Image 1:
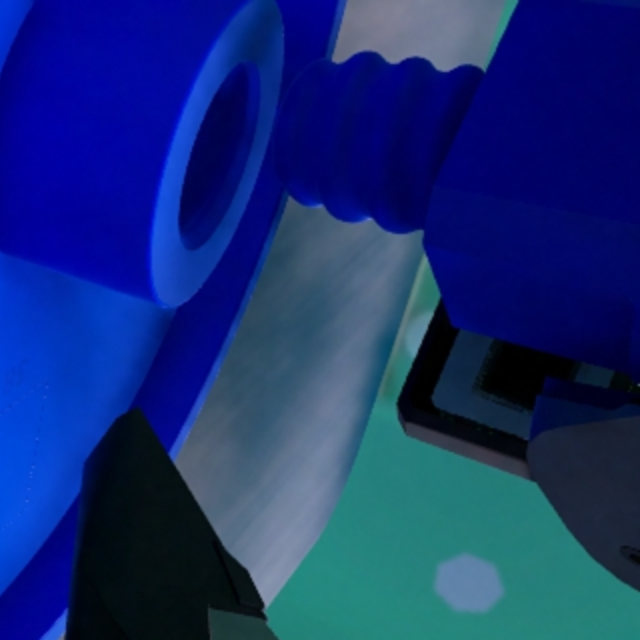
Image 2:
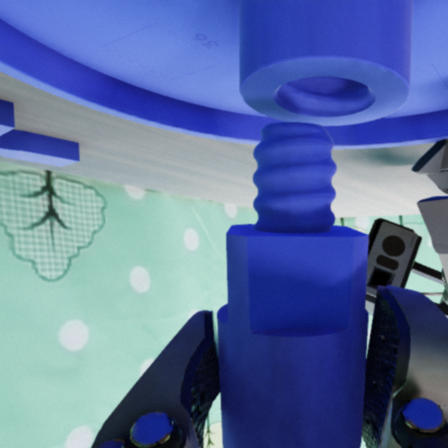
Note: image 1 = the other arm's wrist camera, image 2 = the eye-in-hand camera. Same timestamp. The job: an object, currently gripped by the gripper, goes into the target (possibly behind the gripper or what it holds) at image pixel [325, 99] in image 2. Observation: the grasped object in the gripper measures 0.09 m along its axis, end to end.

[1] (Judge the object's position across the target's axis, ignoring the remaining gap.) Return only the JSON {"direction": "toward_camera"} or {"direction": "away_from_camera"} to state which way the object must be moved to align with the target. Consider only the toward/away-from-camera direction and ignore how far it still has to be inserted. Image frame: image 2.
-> {"direction": "away_from_camera"}
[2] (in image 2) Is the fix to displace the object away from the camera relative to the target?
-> Yes
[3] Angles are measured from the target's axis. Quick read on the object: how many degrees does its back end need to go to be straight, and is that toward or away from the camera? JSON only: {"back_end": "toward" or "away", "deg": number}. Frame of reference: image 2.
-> {"back_end": "toward", "deg": 9}
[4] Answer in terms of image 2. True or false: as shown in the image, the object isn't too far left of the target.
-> False
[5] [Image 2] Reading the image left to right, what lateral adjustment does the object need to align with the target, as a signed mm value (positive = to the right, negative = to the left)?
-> +7.7 mm
